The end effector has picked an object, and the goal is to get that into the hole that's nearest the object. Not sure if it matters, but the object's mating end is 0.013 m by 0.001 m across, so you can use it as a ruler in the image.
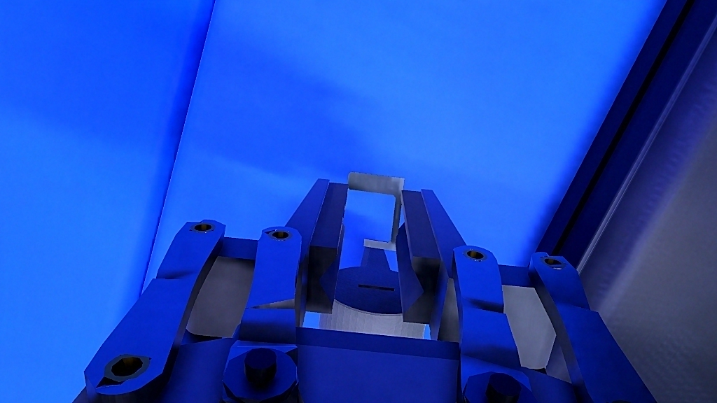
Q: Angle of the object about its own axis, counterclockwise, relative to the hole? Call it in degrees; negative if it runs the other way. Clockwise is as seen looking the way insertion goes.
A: -11.4

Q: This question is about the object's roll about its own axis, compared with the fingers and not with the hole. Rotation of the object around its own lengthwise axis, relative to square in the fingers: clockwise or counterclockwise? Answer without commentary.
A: Clockwise

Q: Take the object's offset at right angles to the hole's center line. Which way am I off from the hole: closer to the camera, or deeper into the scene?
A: Deeper into the scene.

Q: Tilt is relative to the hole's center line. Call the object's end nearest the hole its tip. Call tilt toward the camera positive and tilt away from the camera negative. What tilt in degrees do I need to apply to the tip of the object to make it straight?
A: -4.1°

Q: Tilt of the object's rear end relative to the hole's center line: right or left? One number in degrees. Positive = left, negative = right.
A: 1.3

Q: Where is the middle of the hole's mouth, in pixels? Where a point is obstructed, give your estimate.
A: (376,287)

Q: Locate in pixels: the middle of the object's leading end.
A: (379,248)

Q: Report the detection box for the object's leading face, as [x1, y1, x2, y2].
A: [363, 245, 396, 251]

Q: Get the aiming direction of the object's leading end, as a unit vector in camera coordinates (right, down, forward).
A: [-0.10, 0.98, 0.17]

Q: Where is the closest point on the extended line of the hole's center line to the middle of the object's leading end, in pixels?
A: (381,252)

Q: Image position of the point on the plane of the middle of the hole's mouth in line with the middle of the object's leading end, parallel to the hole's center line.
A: (375,282)
